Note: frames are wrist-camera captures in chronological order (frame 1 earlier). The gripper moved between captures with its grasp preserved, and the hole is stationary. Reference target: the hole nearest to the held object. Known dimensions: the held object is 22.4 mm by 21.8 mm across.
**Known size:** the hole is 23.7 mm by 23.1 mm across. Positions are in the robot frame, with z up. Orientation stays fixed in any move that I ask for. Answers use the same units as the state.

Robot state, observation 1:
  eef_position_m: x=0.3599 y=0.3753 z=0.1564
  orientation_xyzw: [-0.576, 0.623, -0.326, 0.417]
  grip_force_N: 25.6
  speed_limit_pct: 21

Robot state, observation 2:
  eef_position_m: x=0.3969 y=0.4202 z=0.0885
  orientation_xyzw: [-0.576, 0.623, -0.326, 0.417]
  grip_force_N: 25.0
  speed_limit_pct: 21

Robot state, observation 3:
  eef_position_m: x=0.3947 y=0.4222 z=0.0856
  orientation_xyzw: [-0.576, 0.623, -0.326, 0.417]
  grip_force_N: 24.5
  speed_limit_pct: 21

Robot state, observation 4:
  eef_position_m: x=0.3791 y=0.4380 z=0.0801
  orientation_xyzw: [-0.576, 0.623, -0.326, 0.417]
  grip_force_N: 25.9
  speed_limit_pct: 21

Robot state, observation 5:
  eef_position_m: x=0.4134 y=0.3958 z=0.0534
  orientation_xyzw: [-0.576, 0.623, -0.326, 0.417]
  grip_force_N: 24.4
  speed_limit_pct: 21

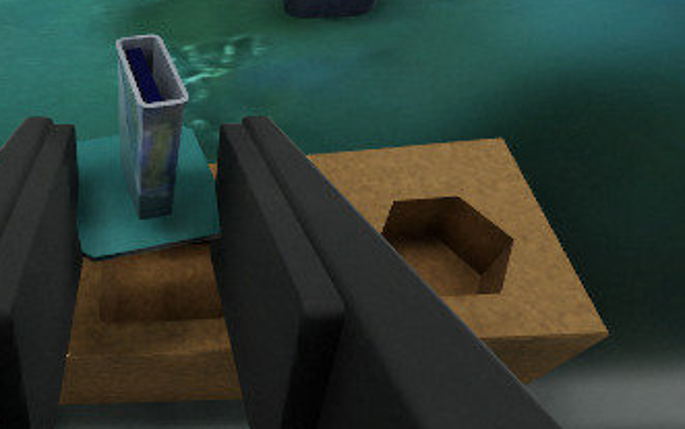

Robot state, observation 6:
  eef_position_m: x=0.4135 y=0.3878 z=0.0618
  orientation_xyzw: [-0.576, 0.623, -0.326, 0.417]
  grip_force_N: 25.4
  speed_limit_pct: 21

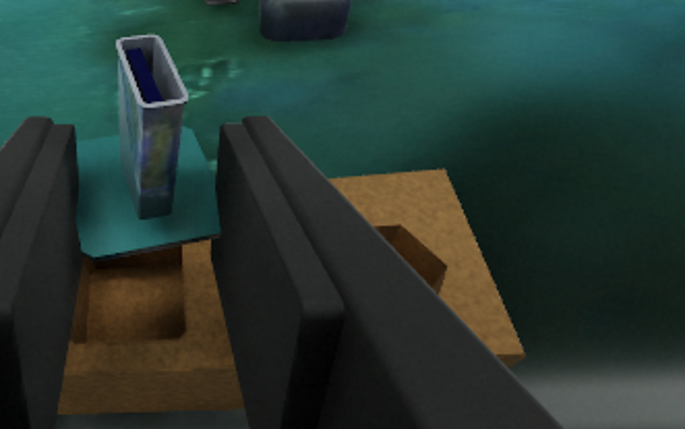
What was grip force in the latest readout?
25.4 N
